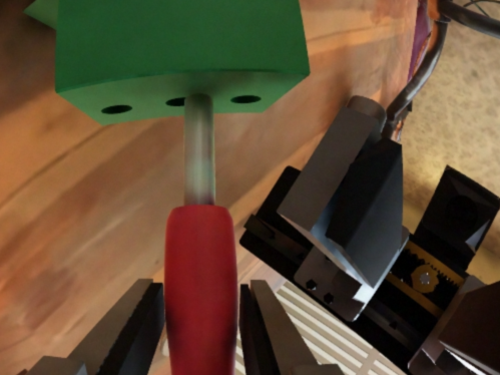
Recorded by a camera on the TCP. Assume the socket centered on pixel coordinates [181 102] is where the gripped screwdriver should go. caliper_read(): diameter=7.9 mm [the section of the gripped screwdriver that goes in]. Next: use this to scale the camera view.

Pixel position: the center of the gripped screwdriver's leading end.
(198, 100)
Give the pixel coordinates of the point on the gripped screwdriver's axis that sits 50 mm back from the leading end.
(200, 288)
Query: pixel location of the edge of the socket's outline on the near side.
(180, 97)
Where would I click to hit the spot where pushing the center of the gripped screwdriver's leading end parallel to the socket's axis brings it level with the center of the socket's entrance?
(198, 93)
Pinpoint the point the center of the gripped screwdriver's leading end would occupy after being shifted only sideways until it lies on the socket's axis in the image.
(181, 108)
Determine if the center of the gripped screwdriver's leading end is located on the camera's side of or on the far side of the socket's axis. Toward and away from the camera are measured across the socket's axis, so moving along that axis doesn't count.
camera's side
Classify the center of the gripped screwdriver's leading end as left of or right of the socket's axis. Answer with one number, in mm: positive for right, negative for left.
5
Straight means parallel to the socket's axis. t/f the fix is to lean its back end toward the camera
false
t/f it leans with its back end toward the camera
true
